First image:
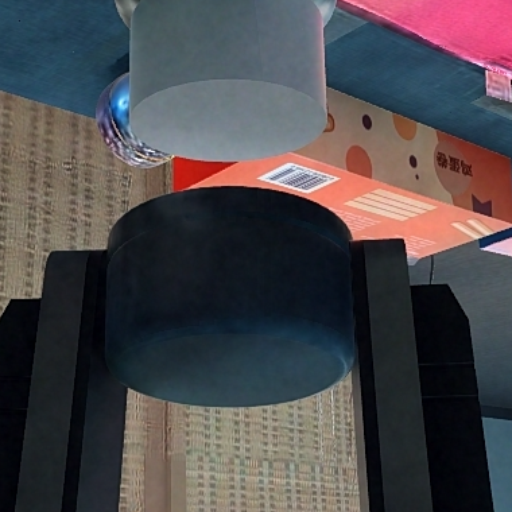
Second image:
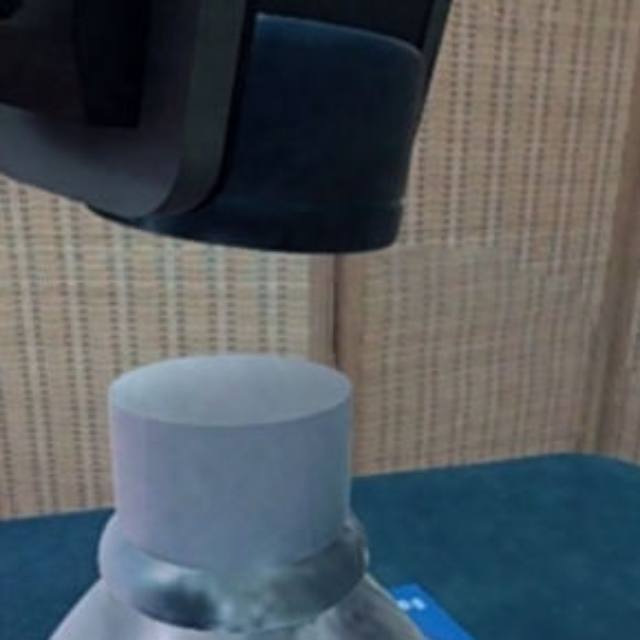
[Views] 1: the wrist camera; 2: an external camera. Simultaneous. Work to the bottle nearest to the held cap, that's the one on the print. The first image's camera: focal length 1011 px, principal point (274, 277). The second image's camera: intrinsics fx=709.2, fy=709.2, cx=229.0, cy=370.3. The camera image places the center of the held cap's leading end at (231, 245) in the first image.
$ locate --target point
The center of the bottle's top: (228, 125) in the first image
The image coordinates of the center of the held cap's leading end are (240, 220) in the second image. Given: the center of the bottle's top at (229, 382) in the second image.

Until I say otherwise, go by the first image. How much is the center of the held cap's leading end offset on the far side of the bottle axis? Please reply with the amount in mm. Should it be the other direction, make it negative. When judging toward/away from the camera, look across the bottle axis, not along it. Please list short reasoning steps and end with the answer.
The first image: leading end at (231, 245), bottle at (228, 125)
The second image: leading end at (240, 220), bottle at (229, 382)
Let g be the gap along the axis, d the offset away from the first image's camera, and s the offset to the right in the first image
s ≈ 0.1 mm
In the first image it looks 15.4 mm out along the axis: 0.91 g + 0.42 d = 15.4
In the second image it looks 1.3 mm across the axis (right is positive): -0.77 d - 0.63 s = 1.3
Solving: g = 17.7 mm, d = -1.8 mm
So: -1.8
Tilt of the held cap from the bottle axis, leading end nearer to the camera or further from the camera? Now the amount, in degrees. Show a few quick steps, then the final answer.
Leading end at (231, 245)
10 mm back along its center line: (230, 316)
If it were straight, that would be at (232, 319)
The difference has a component of 2.9 px nearer to the camera
At about 1.93 px/mm, that's 2.9 / 1.93 = 1.5 mm
Its rear end leans asin(1.5 / 10) = 9° that way, so its leading end points further from the camera
So: Further, 9 degrees
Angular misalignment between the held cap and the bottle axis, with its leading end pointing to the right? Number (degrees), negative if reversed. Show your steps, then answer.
Leading end at (231, 245)
10 mm back along its center line: (230, 316)
If it were straight, that would be at (232, 319)
The difference has a component of 1.3 px to the left
At about 7.92 px/mm, that's 1.3 / 7.92 = 0.2 mm
Its rear end leans asin(0.2 / 10) = 1° that way, so its leading end points to the right
So: 1
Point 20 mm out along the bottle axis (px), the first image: (230, 265)
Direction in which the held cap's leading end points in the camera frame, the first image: [-0.02, -0.91, 0.42]
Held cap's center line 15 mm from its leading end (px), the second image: (259, 62)
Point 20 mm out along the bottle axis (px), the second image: (227, 198)
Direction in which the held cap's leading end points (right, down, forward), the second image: [-0.12, 0.93, 0.35]
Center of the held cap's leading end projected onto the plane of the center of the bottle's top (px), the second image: (241, 385)
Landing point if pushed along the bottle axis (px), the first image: (229, 119)
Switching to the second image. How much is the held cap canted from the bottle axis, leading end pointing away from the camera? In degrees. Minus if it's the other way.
5
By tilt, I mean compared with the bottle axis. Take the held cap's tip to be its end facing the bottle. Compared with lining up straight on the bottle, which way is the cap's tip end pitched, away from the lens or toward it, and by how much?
Away from the lens, 5°
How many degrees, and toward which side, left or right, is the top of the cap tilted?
7 degrees, right
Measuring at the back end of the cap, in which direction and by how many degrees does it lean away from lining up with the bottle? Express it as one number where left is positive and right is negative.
-7°
